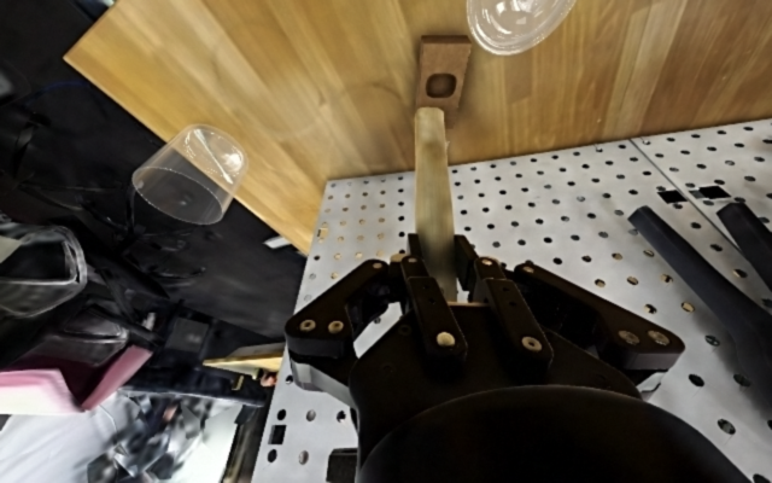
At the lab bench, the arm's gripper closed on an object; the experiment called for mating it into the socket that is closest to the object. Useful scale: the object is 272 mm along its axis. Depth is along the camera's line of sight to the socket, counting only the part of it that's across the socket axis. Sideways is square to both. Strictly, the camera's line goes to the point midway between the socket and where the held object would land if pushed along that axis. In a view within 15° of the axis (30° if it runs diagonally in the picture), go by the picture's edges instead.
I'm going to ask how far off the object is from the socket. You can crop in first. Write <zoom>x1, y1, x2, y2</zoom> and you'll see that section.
<zoom>300, 40, 490, 230</zoom>
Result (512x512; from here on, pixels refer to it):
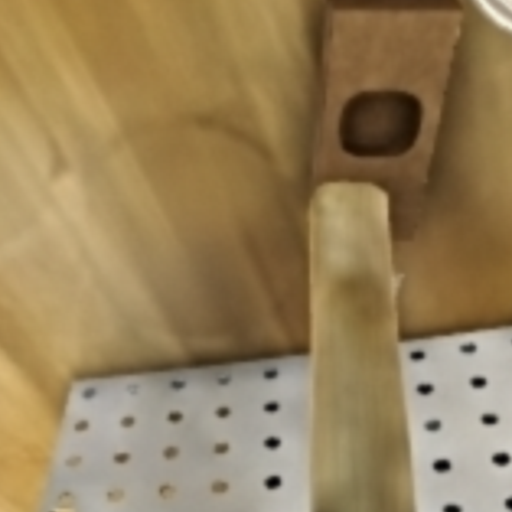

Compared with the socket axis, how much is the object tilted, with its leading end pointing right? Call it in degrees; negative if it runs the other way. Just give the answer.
5

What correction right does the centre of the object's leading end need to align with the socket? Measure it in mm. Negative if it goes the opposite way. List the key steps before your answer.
Leading end at (347, 205), socket at (379, 125)
Gap along the axis ≈ 32.2 mm
Pushed straight in, it lands at (340, 165)
Its miss has a component of 47.2 px left
Scale that way ≈ 2.79 px/mm
Offset = 47.2 / 2.79 = 16.9 mm
So: 16.9

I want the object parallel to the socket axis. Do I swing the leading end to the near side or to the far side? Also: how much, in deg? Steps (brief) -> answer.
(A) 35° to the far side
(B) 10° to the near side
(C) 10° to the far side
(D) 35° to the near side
If it were straight, the object would be seen about 26° from end-on
It's seen about 36° from end-on
Its tail end leans 36 - 26 = 10° to the far side, so its leading end points to the near side
So: C

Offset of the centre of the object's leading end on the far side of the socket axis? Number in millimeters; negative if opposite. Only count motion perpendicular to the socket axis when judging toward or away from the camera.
8.8
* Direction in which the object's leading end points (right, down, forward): [0.05, -0.89, 0.46]
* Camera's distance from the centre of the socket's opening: 29.6 cm
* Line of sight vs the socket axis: 22°
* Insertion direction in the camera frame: [0.03, -0.79, 0.61]
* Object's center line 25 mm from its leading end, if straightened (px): (353, 241)
